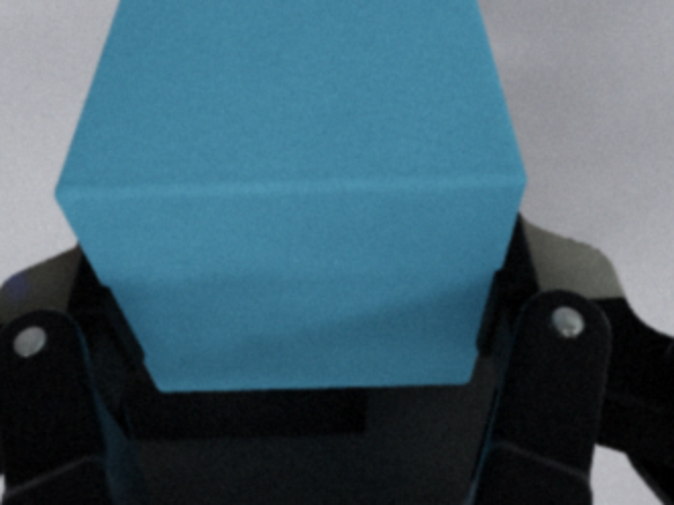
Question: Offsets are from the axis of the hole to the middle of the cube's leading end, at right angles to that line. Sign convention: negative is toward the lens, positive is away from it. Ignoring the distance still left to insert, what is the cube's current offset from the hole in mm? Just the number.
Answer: -5.0

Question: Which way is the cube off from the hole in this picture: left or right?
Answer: right

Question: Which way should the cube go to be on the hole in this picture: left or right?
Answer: left

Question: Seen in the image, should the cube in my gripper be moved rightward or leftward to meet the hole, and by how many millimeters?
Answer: Leftward, 20.5 mm
